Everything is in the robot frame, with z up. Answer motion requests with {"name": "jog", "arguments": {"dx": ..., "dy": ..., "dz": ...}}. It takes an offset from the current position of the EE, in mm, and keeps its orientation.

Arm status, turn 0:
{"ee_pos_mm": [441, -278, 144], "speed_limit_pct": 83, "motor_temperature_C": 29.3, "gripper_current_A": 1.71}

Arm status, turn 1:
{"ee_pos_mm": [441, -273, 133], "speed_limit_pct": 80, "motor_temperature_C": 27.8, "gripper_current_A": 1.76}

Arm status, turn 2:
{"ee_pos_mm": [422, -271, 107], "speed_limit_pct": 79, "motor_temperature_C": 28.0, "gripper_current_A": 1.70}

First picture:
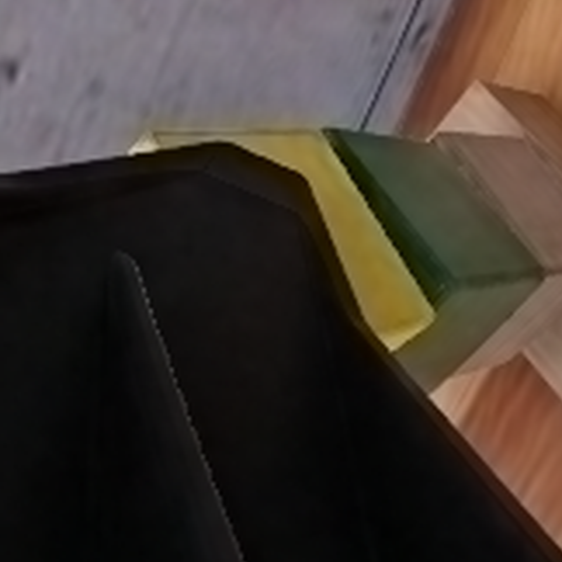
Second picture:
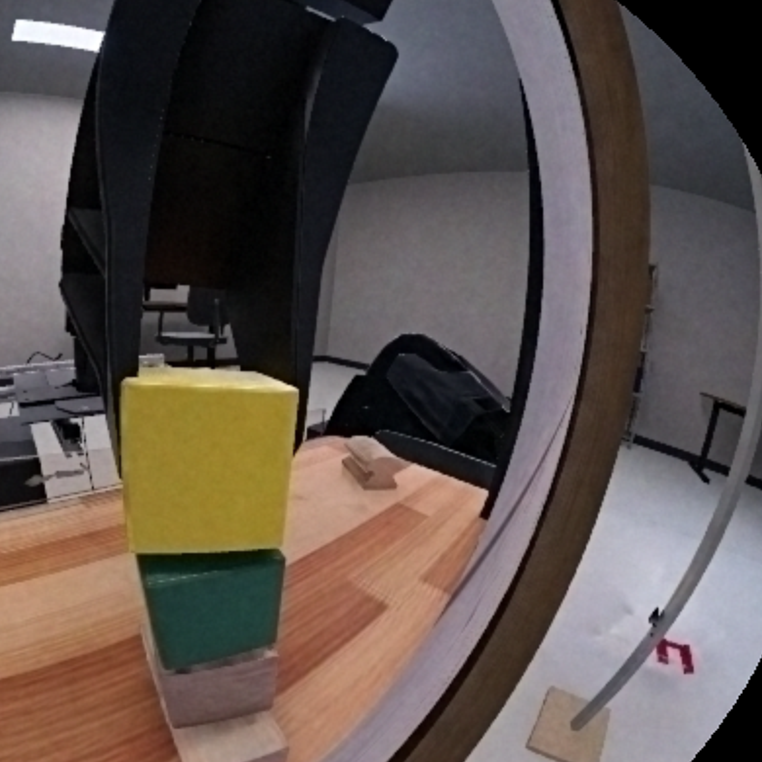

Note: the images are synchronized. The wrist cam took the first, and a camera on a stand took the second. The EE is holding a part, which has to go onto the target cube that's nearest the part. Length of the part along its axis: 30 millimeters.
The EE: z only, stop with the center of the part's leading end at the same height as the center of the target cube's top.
{"name": "jog", "arguments": {"dx": 0, "dy": 0, "dz": -3}}

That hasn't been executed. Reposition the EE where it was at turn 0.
{"name": "jog", "arguments": {"dx": 19, "dy": -7, "dz": 37}}
